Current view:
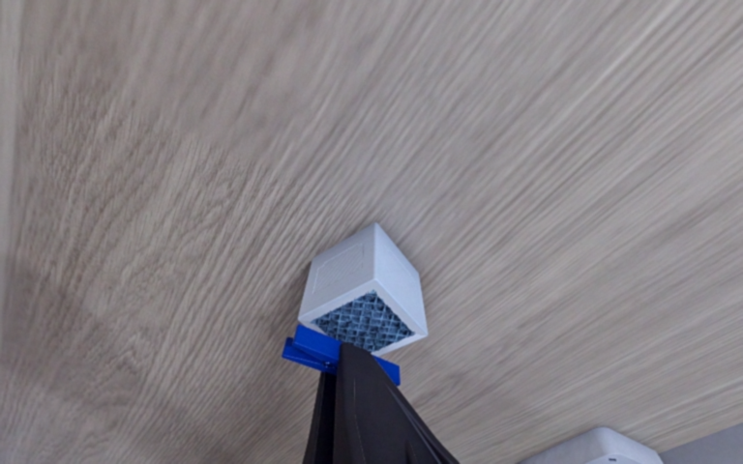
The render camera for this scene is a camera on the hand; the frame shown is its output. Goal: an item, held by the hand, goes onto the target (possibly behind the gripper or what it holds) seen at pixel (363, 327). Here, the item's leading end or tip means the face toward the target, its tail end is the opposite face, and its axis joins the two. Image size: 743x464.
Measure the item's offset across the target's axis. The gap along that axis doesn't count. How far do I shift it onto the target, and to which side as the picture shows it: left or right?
6.3 mm to the right
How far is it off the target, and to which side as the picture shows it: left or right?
6.3 mm to the left
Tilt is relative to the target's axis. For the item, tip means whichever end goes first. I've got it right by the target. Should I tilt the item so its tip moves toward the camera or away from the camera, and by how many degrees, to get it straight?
Tip away from the camera, 3°
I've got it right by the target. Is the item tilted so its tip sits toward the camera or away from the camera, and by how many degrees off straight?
Tip toward the camera, 3°
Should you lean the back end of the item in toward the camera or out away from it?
toward
